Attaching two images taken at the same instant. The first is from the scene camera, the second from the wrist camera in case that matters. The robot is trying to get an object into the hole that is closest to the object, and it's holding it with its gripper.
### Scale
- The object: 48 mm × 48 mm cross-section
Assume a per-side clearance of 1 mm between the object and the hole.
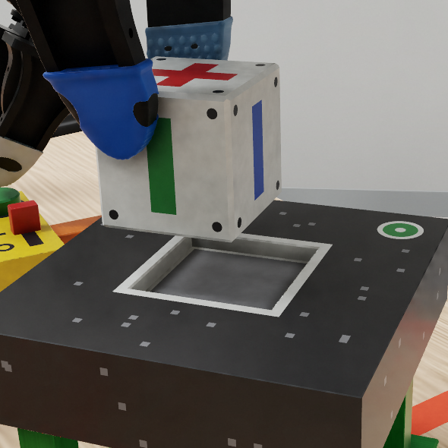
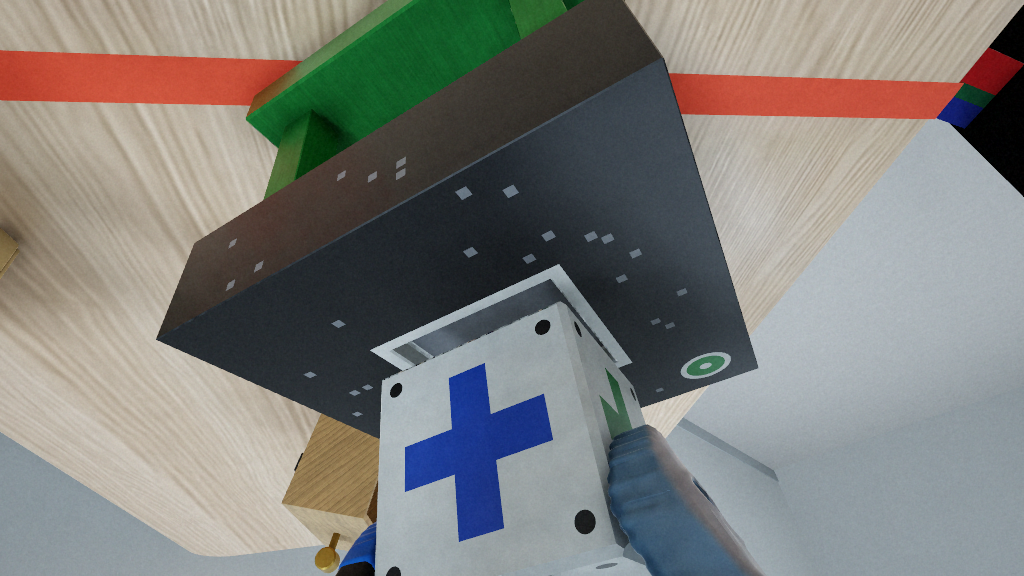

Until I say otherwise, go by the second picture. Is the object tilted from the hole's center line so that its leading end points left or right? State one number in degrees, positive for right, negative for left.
-1

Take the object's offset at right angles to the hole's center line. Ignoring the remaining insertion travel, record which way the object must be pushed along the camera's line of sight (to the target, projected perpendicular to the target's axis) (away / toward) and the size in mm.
Away, 15.5 mm

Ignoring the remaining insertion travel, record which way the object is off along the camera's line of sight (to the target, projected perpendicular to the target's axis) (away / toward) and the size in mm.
Toward, 15.5 mm

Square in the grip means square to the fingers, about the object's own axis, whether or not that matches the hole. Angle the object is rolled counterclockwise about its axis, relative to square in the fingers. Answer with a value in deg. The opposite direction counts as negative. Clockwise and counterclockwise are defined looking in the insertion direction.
-1

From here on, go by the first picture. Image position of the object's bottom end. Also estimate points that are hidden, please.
(195, 210)

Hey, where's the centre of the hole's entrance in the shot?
(227, 267)

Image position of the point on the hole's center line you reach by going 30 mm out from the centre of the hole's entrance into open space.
(223, 185)

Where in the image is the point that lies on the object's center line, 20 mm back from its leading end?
(192, 155)

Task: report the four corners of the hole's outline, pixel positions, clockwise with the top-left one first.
(128, 288), (190, 231), (318, 247), (271, 309)

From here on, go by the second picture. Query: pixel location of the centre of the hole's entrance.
(511, 356)

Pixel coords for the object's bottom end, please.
(515, 380)

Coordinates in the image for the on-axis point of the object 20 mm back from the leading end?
(528, 457)

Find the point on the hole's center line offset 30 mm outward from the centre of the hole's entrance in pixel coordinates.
(526, 454)

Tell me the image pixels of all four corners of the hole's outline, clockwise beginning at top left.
(391, 351), (551, 279), (616, 361), (483, 411)

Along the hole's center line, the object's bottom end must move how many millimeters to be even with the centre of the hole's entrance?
16.7 mm

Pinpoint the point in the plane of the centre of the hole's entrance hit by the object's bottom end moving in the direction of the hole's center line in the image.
(507, 327)

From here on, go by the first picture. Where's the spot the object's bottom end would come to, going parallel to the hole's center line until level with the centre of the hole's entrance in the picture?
(197, 254)

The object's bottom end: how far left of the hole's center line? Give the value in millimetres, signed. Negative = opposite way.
10.2

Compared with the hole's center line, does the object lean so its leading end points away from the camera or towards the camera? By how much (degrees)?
1° towards
